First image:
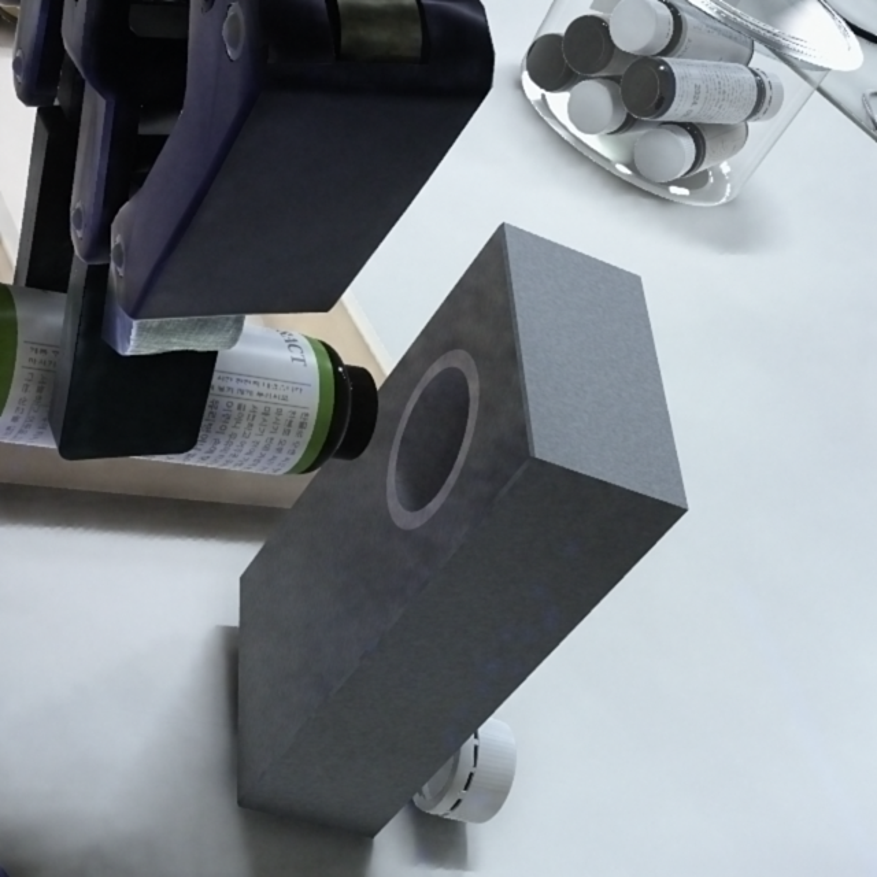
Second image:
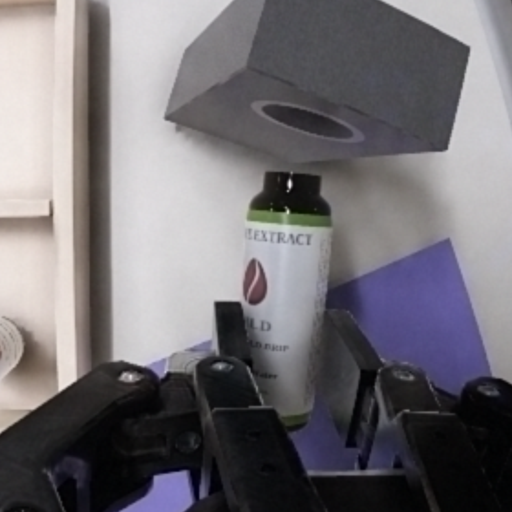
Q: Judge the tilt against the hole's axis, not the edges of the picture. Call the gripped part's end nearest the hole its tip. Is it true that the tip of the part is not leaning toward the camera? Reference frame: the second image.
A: No
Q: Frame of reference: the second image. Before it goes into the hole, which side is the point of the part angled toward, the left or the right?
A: It's angled toward the left.
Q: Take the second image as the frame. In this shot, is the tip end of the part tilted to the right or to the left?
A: It's tilted to the left.
